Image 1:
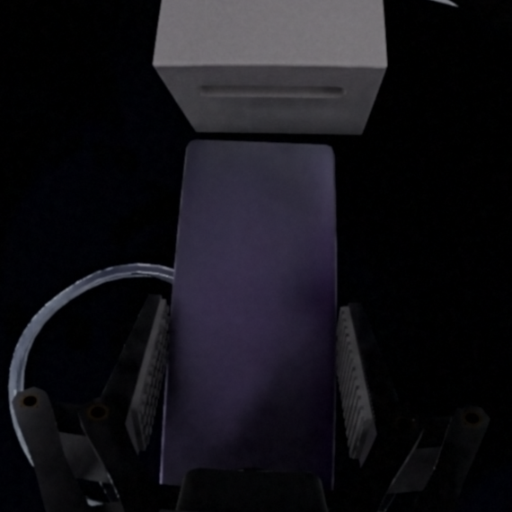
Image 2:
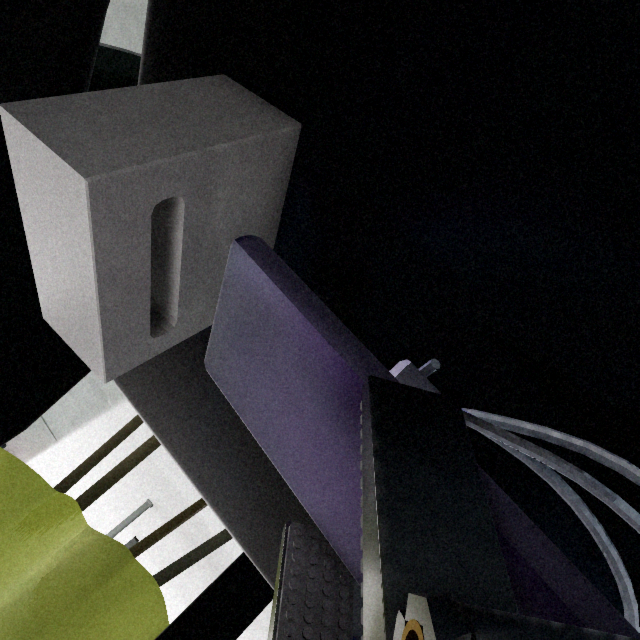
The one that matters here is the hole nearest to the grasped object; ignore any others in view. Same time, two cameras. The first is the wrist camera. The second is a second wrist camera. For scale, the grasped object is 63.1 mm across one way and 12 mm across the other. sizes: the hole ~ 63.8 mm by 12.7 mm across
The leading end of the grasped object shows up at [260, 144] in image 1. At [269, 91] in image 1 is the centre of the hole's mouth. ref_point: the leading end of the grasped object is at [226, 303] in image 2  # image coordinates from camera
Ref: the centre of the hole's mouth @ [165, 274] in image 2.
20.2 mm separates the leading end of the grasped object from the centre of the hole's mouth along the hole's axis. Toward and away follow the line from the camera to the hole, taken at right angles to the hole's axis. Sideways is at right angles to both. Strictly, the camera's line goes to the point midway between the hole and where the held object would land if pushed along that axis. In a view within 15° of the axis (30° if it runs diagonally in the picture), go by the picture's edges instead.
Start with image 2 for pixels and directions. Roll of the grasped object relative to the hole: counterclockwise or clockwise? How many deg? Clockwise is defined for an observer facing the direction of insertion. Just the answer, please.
5° clockwise
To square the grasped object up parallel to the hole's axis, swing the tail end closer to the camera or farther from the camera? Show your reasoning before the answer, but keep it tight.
If it were straight, the grasped object would be seen about 61° from end-on
It's seen about 54° from end-on
Its tail end leans 61 - 54 = 7° closer to the camera, so its leading end points farther from the camera
Answer: Farther
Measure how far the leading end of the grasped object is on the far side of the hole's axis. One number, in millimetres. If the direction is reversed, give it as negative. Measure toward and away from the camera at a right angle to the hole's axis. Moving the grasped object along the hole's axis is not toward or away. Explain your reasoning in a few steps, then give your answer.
Image 2: leading end at [226, 303], hole at [165, 274]
Image 1: leading end at [260, 144], hole at [269, 91]
Let g be the gap along the axis, d the offset away from image 2's camera, and s the offset downward in image 2
s ≈ -6.6 mm
In image 2 it looks 21.8 mm out along the axis: 0.81 g + 0.58 d + 0.01 s = 21.8
In image 1 it looks -2.9 mm across the axis (right is positive): -0.76 d - 0.65 s = -2.9
Solving: g = 20.2 mm, d = 9.5 mm
Answer: 9.5
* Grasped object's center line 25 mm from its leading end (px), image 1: [258, 199]
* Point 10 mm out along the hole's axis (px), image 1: [268, 113]
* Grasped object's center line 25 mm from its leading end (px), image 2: [264, 350]
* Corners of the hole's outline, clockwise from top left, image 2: [151, 203], [185, 192], [176, 327], [150, 341]
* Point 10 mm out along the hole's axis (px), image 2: [184, 291]
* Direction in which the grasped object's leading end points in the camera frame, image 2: [-0.60, -0.65, 0.46]
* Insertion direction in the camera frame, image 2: [-0.73, -0.59, 0.33]
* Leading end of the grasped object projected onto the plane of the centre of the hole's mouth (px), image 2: [189, 271]
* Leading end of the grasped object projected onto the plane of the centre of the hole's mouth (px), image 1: [262, 100]
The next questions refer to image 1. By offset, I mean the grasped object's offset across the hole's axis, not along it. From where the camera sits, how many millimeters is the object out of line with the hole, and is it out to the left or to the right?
2.9 mm, to the left
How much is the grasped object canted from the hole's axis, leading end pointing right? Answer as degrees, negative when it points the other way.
0
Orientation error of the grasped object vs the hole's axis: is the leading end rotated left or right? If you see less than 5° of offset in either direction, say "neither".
neither
